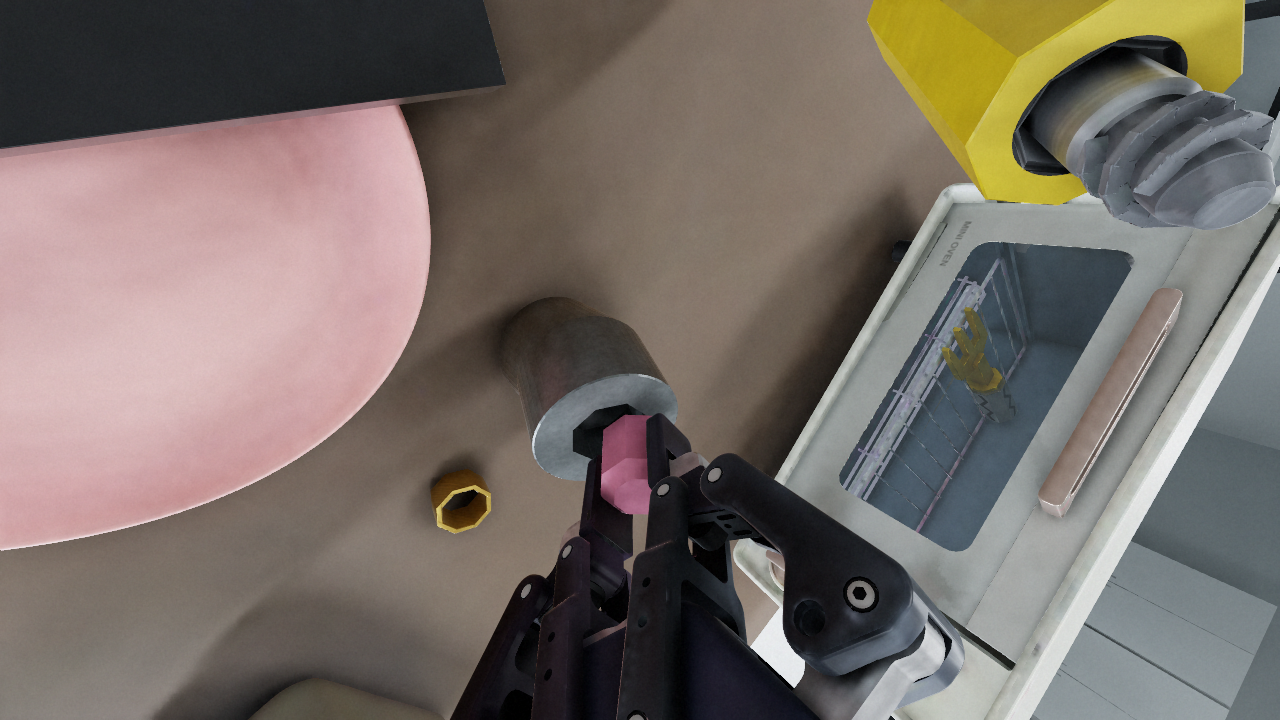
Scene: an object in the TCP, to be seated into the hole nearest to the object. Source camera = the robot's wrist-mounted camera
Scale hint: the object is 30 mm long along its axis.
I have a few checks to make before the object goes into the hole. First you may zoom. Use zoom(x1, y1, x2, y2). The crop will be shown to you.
zoom(550, 340, 720, 510)
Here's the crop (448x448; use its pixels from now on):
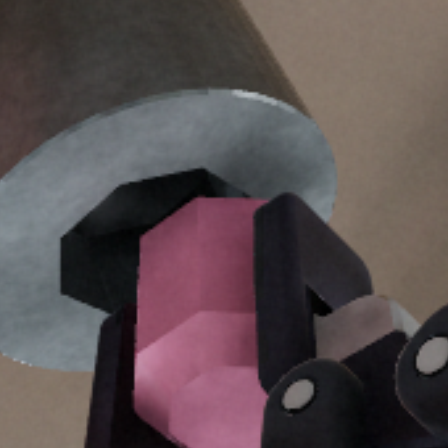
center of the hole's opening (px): (156, 244)
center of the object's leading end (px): (227, 266)
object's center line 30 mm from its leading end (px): (236, 414)
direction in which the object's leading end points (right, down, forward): [-0.05, -0.51, 0.86]
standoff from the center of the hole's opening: 7.3 mm
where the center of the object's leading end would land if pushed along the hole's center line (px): (211, 233)
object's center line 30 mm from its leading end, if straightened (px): (302, 426)

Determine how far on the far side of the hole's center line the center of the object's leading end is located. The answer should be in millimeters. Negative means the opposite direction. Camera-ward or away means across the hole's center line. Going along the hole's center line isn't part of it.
+3.3

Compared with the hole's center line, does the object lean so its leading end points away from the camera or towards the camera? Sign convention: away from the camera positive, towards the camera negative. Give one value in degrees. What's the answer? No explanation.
+15
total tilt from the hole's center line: 21°
